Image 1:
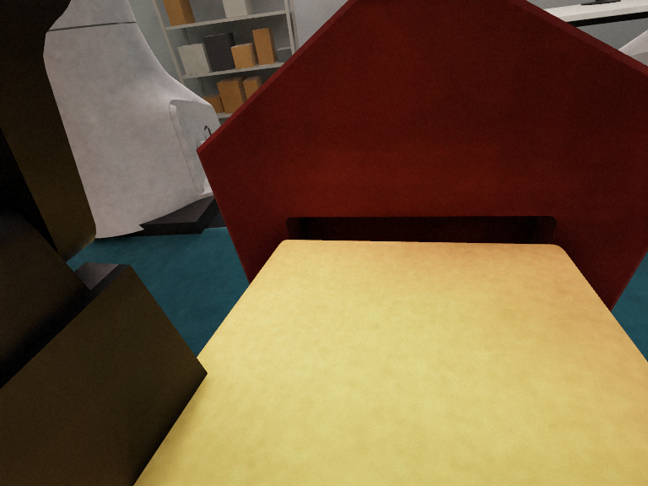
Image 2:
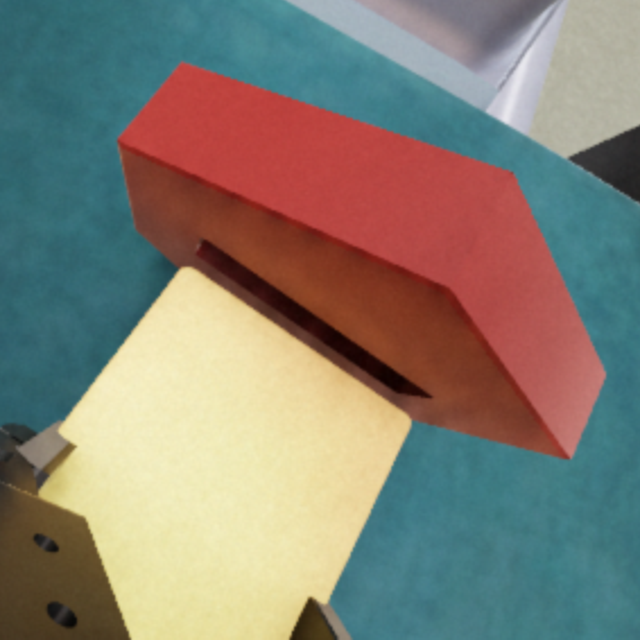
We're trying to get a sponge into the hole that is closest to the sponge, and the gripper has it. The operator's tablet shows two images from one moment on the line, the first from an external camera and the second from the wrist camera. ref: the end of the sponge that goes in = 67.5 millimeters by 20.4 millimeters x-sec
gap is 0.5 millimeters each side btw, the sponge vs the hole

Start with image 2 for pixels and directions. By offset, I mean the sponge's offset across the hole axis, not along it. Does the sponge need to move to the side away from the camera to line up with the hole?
No
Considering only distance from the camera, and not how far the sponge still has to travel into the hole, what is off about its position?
It is too far from the camera
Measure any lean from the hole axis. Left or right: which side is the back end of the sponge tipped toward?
Right
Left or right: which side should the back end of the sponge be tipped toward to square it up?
Left
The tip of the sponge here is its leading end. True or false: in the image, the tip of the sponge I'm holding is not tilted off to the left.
False
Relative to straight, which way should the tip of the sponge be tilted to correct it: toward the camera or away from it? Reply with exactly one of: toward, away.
toward
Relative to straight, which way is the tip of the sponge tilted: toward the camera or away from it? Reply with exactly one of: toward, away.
away
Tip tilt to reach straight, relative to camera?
7.1° toward the camera.
